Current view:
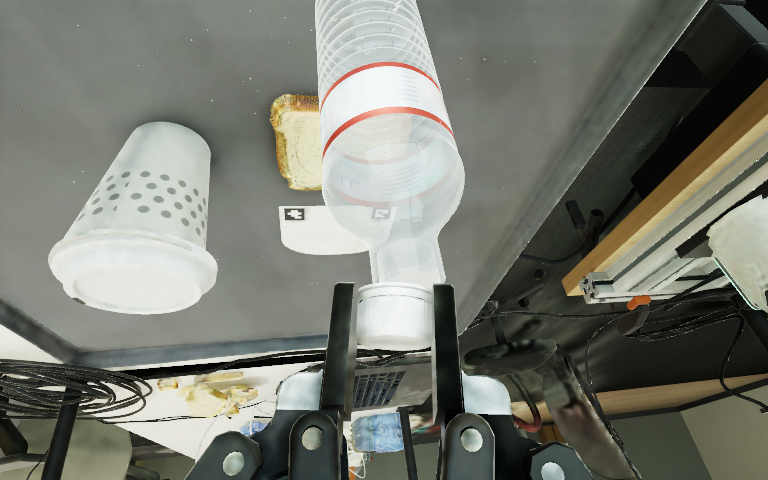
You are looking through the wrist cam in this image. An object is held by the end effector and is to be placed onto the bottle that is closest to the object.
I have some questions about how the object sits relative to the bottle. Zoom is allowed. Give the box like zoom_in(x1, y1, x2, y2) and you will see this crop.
zoom_in(290, 180, 490, 380)
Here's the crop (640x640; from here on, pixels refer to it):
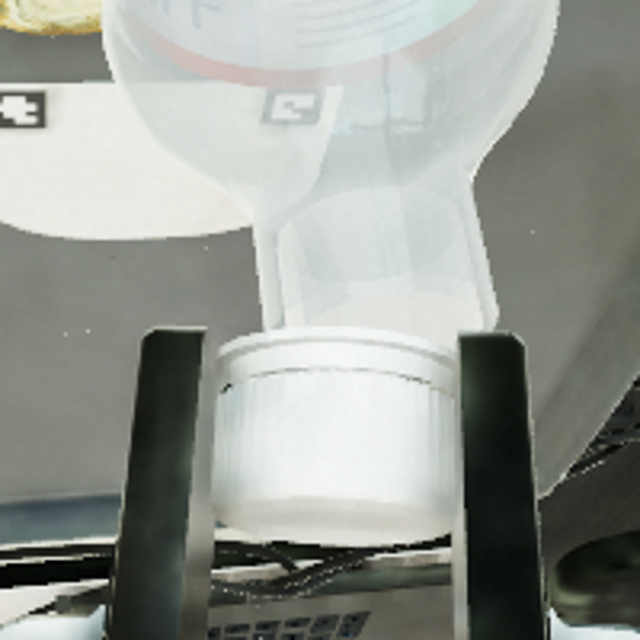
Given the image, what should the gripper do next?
Tilt the object's back end 10 degrees right and 6 degrees to the near side, pivoting on its leading end. Shift the object 6 mm right and 9 mm to the far side. Then guide it straight on.
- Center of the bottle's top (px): (387, 339)
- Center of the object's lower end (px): (340, 365)
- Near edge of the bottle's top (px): (381, 293)
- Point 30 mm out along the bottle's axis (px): (434, 603)
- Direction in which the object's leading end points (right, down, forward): [0.05, -0.90, 0.43]
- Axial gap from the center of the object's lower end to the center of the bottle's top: 7 mm
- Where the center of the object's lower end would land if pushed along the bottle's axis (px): (331, 309)
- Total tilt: 12 degrees
